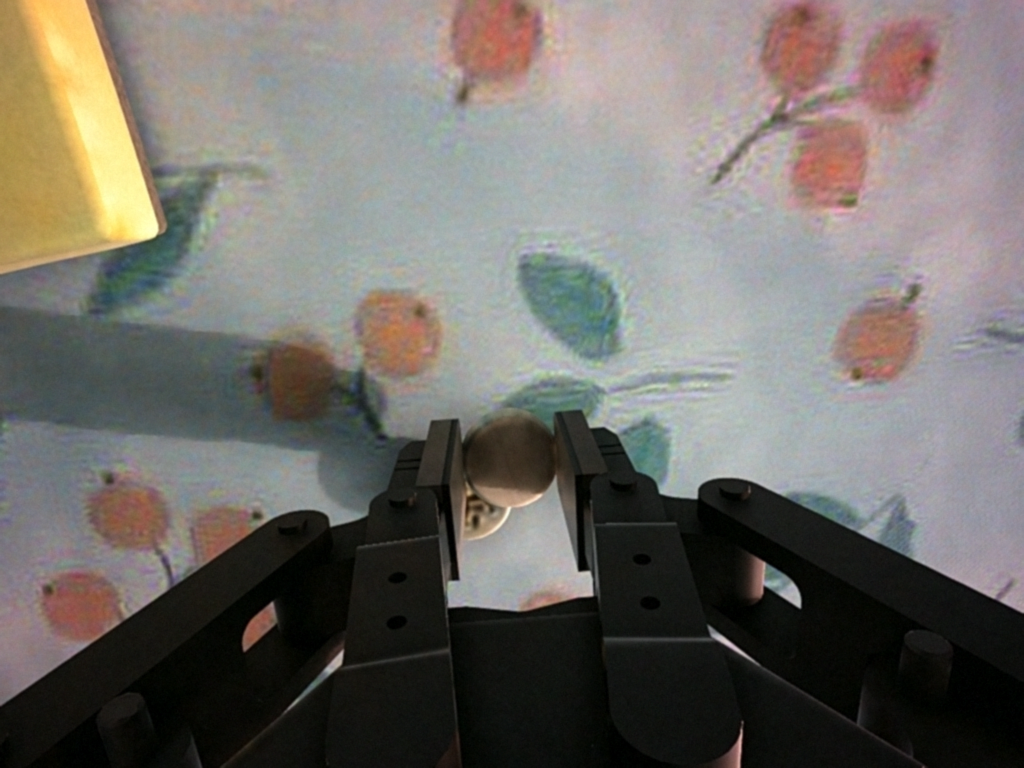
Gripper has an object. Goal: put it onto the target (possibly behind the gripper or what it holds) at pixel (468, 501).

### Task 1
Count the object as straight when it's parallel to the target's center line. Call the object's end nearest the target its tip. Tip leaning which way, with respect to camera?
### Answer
Away from the camera.
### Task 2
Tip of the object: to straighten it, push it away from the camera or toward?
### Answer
Toward
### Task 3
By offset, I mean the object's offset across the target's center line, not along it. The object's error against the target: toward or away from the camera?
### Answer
Toward
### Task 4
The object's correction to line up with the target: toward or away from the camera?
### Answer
Away
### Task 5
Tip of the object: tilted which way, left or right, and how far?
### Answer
3° to the right
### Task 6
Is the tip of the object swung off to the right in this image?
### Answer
Yes.
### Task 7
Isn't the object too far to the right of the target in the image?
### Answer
Yes
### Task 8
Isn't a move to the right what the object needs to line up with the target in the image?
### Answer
No
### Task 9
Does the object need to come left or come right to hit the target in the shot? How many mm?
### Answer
Left, 12.7 mm
